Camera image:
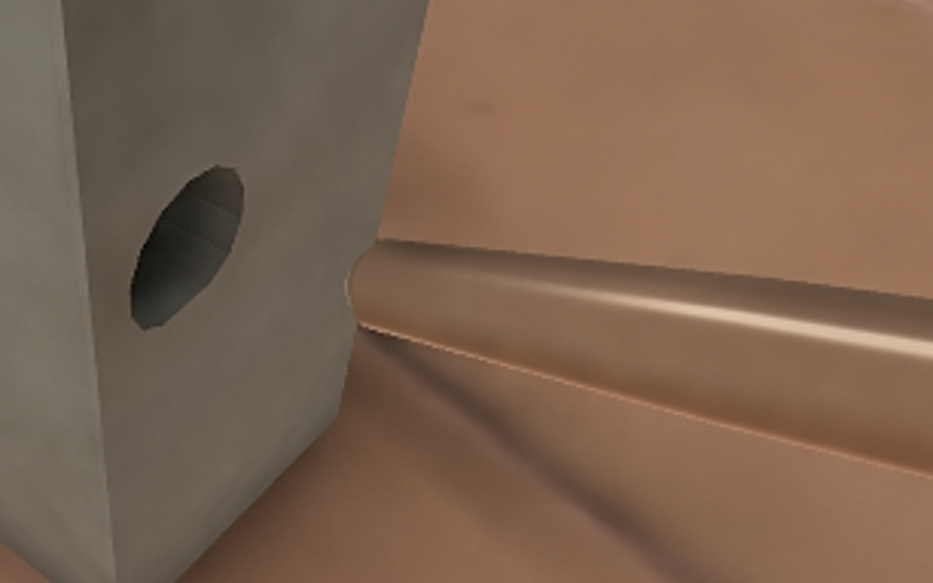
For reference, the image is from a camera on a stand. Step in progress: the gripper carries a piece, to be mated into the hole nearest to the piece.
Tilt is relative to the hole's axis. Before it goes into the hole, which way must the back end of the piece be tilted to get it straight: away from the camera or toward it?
The back end must be tilted 12.1° away from the camera.
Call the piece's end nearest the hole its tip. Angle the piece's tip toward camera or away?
toward
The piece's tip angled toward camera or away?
away
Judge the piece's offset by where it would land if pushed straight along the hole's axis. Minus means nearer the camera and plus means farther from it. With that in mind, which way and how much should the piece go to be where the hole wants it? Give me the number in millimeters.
+1.5 mm
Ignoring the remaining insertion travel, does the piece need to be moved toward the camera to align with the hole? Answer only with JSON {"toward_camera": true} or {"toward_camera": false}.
{"toward_camera": false}
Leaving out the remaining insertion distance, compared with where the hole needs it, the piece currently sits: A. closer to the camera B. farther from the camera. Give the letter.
A
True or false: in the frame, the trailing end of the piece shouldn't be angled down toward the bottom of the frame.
False
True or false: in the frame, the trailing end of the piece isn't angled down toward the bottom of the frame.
True
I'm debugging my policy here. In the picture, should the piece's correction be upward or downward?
Downward
